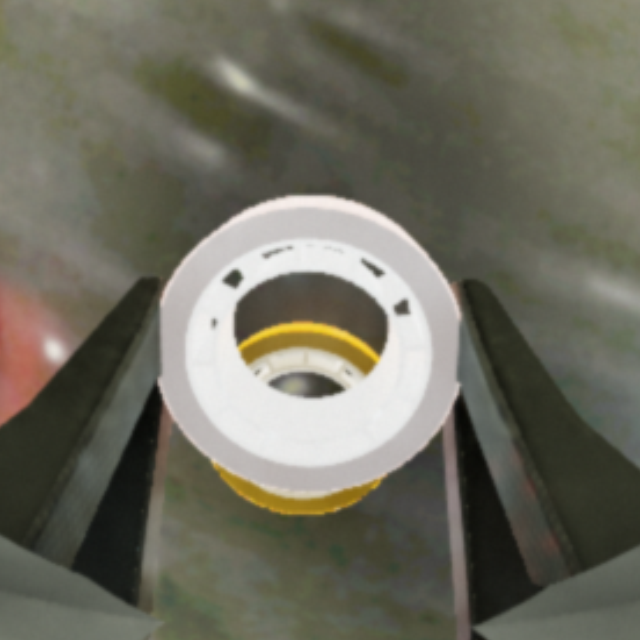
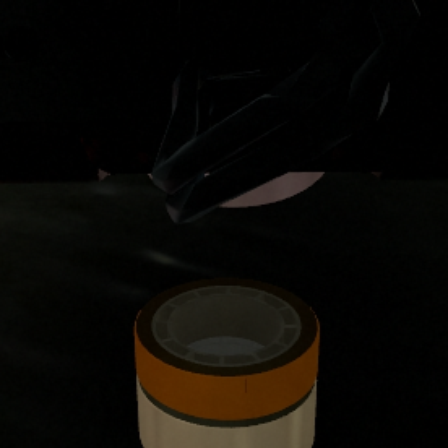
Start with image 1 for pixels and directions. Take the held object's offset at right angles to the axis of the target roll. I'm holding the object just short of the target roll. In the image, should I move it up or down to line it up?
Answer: down

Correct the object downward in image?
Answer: Yes

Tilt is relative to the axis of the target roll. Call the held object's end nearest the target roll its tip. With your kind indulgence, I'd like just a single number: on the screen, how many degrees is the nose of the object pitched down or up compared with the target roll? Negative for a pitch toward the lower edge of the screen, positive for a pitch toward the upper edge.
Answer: +8°

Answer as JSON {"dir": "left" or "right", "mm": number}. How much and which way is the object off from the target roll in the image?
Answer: {"dir": "right", "mm": 2.6}

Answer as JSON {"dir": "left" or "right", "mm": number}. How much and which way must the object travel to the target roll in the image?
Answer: {"dir": "left", "mm": 2.6}

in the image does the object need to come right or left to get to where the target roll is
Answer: left
